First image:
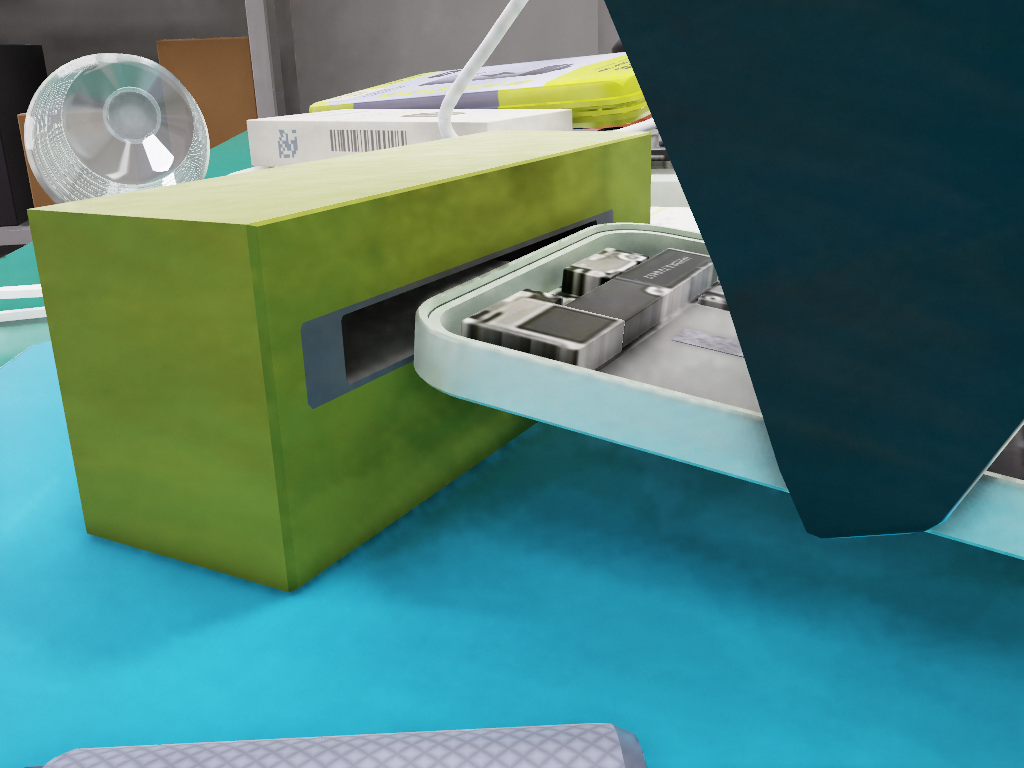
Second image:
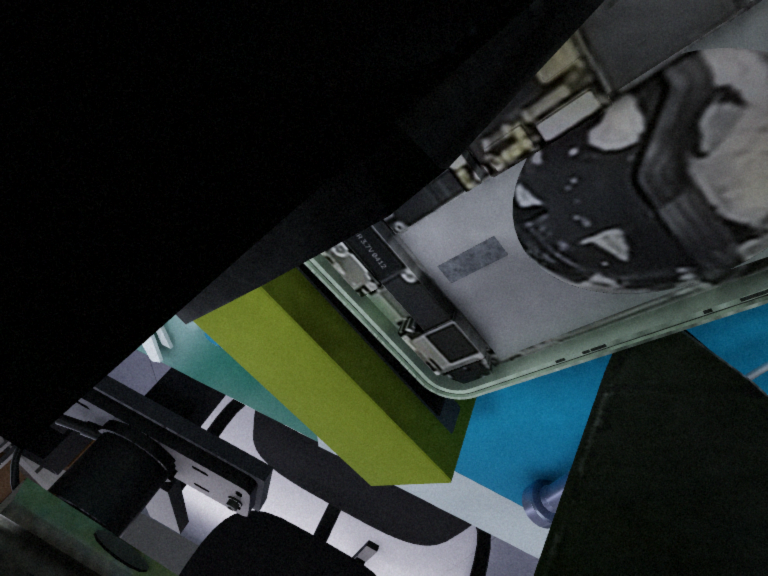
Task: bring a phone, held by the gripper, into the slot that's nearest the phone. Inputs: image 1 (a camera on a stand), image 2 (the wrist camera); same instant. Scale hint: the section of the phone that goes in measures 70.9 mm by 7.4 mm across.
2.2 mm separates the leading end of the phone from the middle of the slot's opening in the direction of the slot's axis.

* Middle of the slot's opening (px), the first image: x=495, y=286
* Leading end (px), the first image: x=516, y=280
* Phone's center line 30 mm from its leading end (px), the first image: x=709, y=324
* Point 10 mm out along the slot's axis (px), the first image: x=556, y=292
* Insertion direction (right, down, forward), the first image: [-0.87, -0.13, 0.47]
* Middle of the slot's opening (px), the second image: x=368, y=324
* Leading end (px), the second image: x=367, y=317
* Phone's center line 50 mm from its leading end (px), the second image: x=530, y=231
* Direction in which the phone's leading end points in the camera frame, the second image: [-0.72, 0.40, 0.57]
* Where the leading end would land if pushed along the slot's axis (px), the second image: x=361, y=320
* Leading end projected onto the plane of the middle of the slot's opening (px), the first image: x=503, y=279
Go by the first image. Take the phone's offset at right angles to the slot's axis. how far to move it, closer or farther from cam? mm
closer, 2 mm
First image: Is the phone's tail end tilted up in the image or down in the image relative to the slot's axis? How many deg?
Down, 7°
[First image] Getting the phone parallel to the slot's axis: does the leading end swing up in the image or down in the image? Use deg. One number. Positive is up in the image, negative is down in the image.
-7
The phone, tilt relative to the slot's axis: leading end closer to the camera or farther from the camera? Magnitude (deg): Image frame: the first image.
Closer, 2°
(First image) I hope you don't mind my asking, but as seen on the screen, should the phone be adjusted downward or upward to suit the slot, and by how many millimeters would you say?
Downward, 1 mm
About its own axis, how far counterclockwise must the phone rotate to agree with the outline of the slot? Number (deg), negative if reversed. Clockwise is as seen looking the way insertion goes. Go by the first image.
-1
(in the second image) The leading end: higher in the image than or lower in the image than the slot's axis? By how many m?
Higher, 0.002 m
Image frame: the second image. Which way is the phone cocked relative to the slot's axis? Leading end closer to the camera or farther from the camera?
Closer
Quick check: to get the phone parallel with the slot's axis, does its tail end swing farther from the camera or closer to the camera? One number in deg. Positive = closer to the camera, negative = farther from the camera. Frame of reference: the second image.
6
